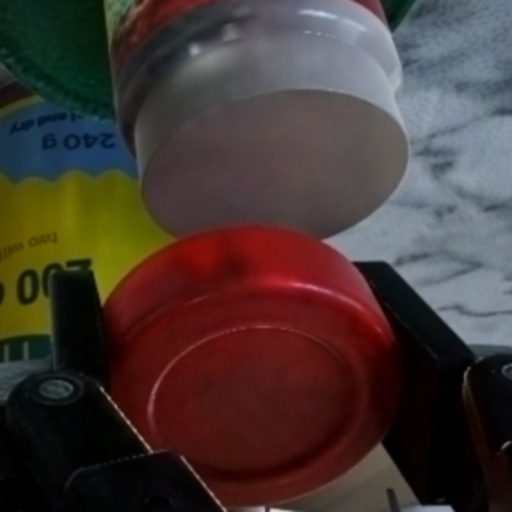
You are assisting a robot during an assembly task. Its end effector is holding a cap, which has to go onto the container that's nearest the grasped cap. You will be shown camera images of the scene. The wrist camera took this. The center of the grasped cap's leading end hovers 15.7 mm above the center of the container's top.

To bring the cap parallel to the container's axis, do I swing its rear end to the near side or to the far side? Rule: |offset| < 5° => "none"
far side
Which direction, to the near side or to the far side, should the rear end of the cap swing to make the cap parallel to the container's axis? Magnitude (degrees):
20° to the far side
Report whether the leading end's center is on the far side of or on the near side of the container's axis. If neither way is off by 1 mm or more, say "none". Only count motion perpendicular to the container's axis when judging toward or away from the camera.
far side
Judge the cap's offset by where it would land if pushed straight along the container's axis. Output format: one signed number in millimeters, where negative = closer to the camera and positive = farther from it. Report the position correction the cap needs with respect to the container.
-17.8
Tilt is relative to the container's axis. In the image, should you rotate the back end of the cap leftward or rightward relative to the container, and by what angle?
Leftward, 4°
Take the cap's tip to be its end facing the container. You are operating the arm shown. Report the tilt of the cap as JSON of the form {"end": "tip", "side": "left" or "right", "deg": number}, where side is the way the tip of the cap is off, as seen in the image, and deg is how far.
{"end": "tip", "side": "left", "deg": 4}
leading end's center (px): x=234, y=342
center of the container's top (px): x=274, y=180
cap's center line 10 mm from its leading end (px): x=247, y=389
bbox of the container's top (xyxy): [140, 89, 410, 254]
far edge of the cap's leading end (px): x=260, y=441
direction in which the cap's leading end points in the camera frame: [-0.04, -0.49, 0.87]
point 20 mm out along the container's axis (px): x=302, y=297
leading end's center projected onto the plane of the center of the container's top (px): x=218, y=256
